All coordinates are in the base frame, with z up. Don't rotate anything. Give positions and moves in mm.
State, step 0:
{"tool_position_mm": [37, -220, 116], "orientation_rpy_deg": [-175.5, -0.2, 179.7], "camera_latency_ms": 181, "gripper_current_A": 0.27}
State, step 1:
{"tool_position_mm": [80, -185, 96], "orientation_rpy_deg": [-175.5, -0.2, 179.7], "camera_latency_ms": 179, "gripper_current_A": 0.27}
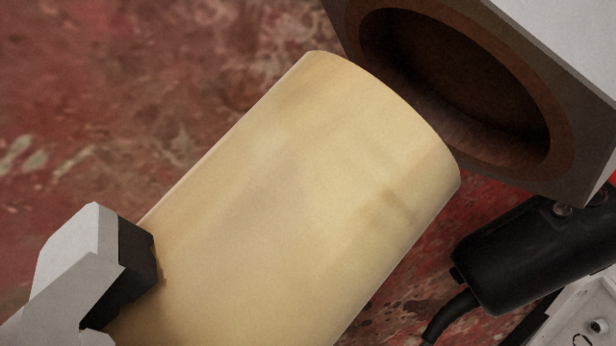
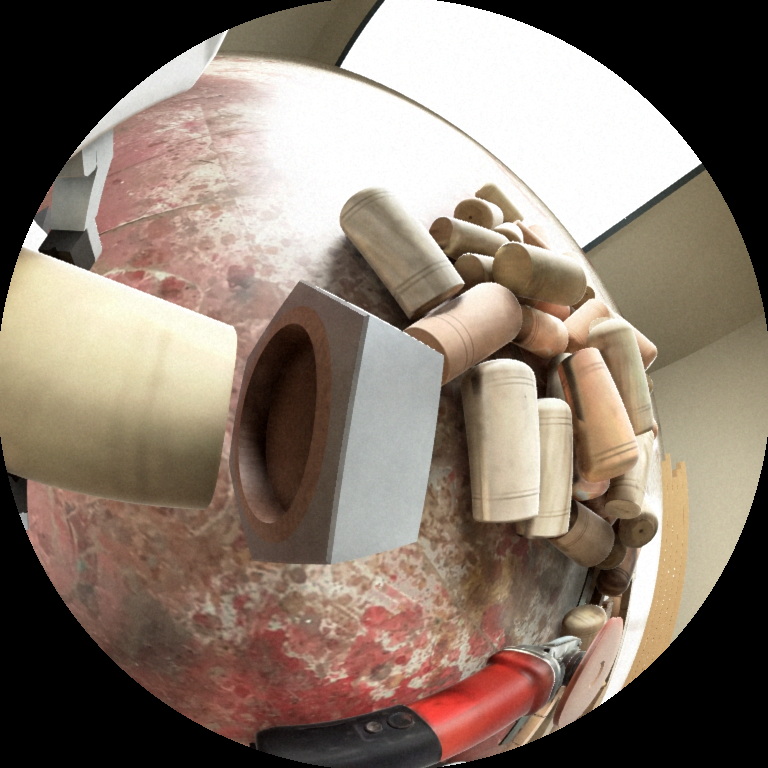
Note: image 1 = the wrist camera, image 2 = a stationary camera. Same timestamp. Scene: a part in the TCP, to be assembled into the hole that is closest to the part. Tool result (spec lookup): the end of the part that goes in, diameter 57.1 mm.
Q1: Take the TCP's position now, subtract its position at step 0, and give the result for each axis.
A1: [43, 35, -20]
